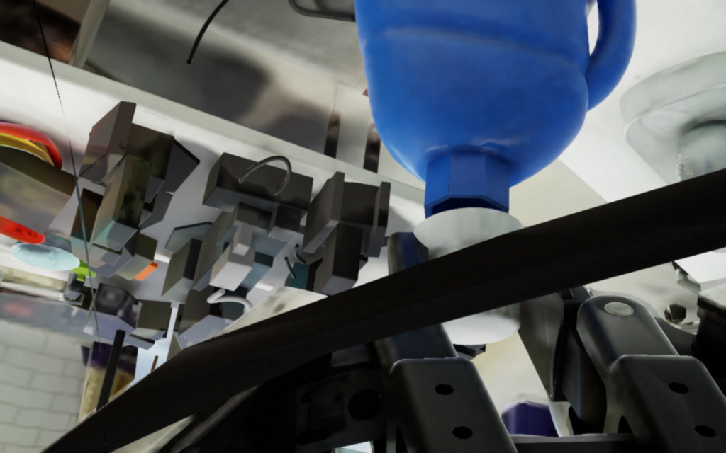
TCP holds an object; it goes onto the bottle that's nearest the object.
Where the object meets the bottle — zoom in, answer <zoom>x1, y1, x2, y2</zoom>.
<zoom>330, 150, 580, 400</zoom>
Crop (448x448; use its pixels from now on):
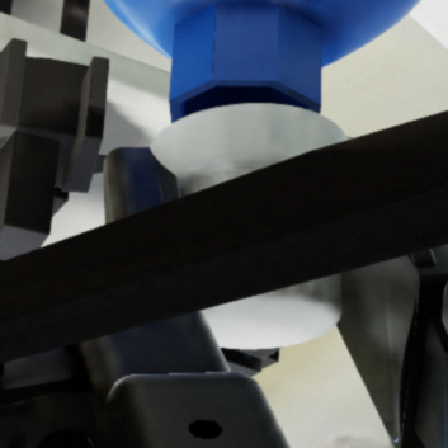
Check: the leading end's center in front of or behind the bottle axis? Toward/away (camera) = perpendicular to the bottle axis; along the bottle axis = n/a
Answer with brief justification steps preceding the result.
Leading end at (247,148), bottle at (244,117)
Gap along the axis ≈ 3.1 mm
Pushed straight on, it lands at (248,126)
Its miss has a component of 8.9 px away from the viewer
Scale that way ≈ 3.76 px/mm
Offset = 8.9 / 3.76 = 2.4 mm
So: Behind
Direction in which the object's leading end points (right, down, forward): [-0.01, -0.88, 0.47]
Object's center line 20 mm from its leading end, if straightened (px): (241,297)
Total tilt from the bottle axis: 6°
